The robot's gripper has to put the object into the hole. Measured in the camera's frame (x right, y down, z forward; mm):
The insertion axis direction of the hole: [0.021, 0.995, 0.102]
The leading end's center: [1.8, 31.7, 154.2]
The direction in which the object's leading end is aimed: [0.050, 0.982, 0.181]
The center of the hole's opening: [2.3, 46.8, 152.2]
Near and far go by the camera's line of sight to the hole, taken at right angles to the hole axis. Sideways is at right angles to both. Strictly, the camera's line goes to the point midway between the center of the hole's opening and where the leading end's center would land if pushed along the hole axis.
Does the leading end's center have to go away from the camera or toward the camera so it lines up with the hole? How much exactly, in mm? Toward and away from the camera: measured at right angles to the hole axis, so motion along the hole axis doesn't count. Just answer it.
Toward, 3.5 mm

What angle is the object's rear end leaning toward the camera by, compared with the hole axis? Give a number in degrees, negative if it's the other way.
5

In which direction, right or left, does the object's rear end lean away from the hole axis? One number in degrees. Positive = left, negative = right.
2
